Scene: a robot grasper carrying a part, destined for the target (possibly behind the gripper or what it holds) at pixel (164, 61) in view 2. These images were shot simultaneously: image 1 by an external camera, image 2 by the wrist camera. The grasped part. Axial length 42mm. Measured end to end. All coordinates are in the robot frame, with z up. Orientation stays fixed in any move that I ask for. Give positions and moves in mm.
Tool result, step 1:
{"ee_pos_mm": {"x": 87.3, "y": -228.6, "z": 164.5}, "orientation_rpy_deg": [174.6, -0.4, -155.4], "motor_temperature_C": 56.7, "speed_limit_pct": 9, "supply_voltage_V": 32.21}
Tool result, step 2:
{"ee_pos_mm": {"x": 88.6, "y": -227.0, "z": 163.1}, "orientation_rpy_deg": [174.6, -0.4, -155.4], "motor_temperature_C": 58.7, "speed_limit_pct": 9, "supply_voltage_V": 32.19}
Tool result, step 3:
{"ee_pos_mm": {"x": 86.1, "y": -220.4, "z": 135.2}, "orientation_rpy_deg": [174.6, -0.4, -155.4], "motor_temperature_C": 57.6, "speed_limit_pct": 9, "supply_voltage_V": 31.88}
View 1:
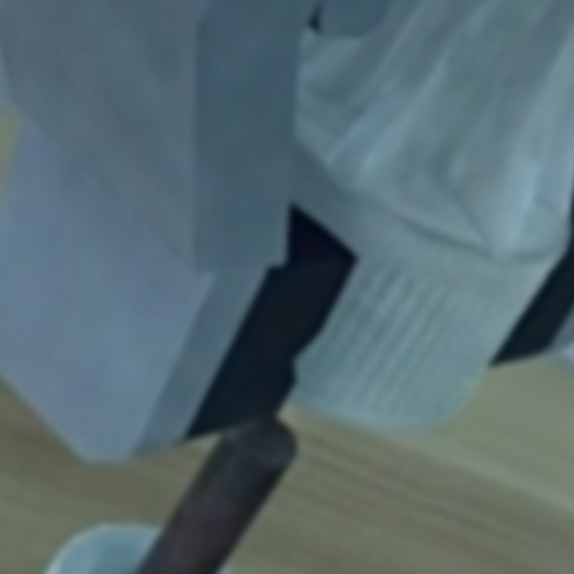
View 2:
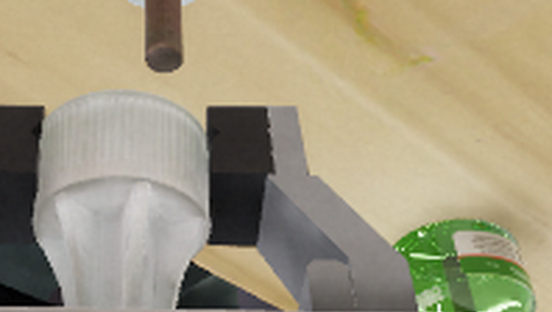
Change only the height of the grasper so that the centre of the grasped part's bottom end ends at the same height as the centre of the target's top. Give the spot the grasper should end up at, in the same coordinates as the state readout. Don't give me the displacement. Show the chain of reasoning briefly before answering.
Now at {"x": 86.1, "y": -220.4, "z": 135.2}
Move by {"x": 0.0, "y": 0.0, "z": -18.0}
x: 86.1 + 0.0 = 86.1
y: -220.4 + 0.0 = -220.4
z: 135.2 - 18.0 = 117.2
Final answer: {"x": 86.1, "y": -220.4, "z": 117.2}

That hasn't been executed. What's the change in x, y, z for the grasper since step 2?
{"x": -2.5, "y": 6.6, "z": -27.9}

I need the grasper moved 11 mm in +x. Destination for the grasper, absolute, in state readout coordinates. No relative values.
{"x": 97.1, "y": -220.4, "z": 135.2}

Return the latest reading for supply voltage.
31.88 V
